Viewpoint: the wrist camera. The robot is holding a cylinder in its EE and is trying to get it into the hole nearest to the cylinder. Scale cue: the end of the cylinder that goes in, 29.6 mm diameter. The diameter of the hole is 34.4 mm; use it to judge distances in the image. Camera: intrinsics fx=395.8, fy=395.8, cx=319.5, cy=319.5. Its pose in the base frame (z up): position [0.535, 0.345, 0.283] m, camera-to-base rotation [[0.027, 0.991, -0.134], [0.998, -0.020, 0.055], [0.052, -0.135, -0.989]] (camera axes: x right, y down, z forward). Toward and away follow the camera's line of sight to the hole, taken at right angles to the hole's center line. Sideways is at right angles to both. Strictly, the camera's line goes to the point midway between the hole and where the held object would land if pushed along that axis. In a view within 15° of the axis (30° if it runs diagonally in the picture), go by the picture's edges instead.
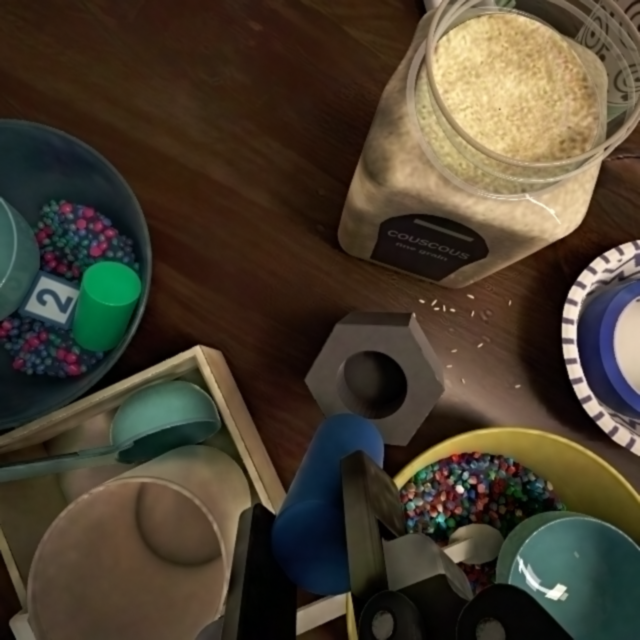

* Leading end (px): (348, 445)
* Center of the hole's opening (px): (370, 385)
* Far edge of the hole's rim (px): (357, 415)
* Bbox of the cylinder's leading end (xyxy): [314, 412, 384, 477]
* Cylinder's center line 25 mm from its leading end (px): (339, 479)
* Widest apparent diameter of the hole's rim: 73 px
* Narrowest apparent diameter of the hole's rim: 67 px
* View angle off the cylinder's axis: 29°
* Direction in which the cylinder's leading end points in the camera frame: [0.20, -0.18, 0.96]
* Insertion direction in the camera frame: [0.26, -0.16, 0.95]
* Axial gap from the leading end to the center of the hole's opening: 30 mm
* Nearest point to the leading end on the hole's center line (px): (360, 408)
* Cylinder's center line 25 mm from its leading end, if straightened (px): (334, 477)

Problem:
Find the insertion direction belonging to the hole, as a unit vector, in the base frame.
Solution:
[-0.28, 0.32, -0.90]

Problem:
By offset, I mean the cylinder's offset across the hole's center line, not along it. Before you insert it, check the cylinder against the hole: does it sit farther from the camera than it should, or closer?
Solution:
Farther

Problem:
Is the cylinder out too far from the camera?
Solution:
Yes

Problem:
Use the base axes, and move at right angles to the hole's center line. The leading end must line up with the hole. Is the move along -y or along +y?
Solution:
+y

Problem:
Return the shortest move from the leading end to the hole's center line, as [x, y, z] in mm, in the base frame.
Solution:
[-15.5, 4.7, 6.5]
